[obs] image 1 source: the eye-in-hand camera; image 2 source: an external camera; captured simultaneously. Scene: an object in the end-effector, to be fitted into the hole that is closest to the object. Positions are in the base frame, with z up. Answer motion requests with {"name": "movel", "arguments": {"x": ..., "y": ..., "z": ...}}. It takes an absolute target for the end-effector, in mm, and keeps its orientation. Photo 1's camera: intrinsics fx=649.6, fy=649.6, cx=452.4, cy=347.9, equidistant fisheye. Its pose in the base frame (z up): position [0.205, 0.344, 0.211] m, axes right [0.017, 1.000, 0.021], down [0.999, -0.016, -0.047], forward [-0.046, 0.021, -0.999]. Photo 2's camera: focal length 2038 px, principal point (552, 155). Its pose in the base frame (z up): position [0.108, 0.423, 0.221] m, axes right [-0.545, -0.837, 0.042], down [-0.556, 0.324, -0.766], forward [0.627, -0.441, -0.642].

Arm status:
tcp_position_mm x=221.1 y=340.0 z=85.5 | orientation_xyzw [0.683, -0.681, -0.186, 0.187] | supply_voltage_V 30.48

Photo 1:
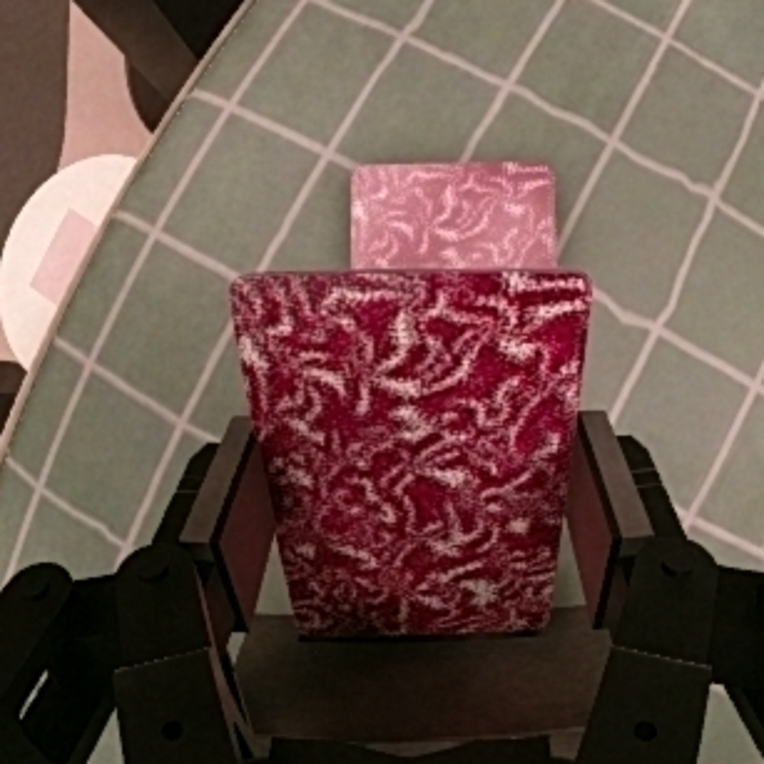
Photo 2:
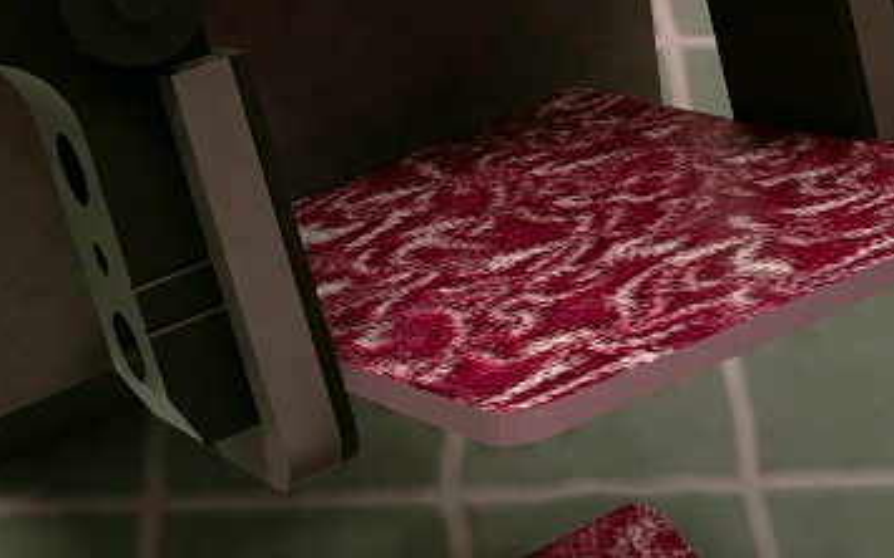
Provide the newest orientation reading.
[0.683, -0.681, -0.186, 0.187]
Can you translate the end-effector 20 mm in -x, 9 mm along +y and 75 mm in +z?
{"name": "movel", "arguments": {"x": 201.1, "y": 349.0, "z": 160.5}}
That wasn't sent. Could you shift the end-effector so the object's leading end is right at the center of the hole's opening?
{"name": "movel", "arguments": {"x": 223.8, "y": 339.5, "z": 81.5}}
